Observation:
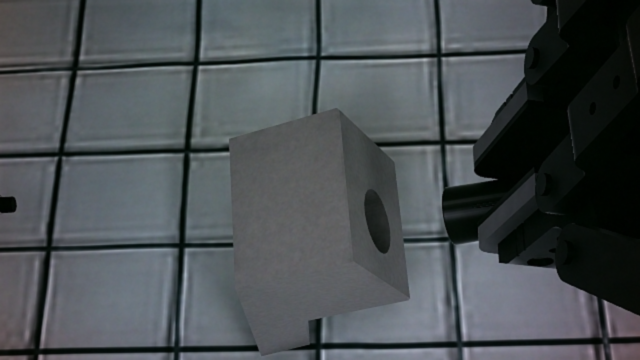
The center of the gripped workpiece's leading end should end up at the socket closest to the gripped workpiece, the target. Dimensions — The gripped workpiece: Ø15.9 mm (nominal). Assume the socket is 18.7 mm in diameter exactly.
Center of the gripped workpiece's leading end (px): (450, 216)
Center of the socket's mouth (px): (377, 221)
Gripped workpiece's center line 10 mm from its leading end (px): (486, 210)
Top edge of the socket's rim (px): (370, 188)
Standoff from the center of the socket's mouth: 22 mm
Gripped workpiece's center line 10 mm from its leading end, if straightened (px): (486, 207)
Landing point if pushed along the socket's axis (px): (376, 233)
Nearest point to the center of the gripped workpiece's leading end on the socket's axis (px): (451, 203)
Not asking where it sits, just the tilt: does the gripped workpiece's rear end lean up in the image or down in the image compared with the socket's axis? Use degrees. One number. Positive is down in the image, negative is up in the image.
4
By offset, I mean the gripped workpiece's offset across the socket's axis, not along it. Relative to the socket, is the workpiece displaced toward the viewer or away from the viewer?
Toward the viewer
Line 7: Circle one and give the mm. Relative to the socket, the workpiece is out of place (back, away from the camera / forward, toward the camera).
Forward, toward the camera, 4 mm
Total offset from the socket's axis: 5 mm
